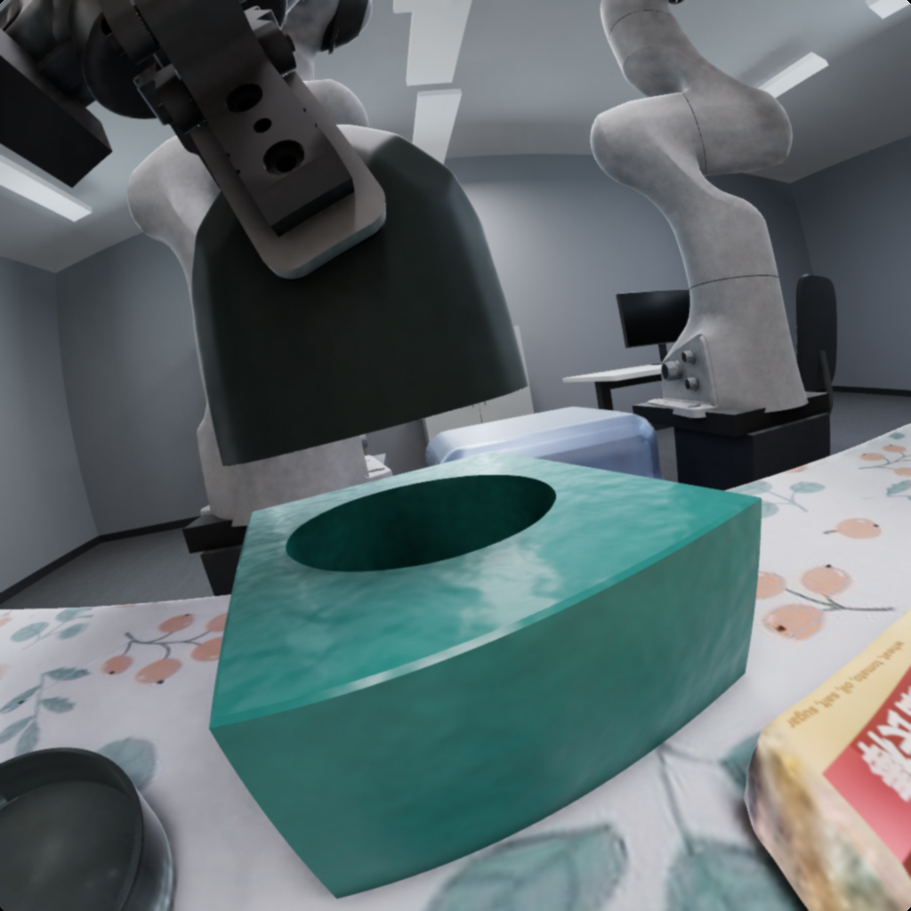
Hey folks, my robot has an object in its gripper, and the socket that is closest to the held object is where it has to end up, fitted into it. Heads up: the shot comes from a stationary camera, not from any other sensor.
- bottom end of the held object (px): (374, 420)
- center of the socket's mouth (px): (418, 511)
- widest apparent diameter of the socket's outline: 275 px
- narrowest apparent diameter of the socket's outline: 81 px
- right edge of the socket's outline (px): (546, 483)
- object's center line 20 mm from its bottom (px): (355, 342)
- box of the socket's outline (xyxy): [286, 474, 554, 571]
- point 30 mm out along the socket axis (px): (398, 413)
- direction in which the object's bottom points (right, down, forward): [0.23, 0.96, 0.16]
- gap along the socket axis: 30 mm
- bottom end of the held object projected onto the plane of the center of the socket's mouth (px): (399, 535)
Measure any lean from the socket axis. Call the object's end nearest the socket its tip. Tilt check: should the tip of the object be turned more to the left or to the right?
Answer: left
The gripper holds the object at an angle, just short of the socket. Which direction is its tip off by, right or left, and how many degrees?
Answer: Right, 3 degrees
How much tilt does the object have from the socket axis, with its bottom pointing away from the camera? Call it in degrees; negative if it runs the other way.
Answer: -1
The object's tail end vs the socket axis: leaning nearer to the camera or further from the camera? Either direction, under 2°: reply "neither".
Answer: neither
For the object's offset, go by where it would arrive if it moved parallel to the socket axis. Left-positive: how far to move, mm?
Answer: -7 mm
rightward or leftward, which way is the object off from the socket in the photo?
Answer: leftward
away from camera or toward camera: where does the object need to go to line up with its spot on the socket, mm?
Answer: away from camera, 18 mm
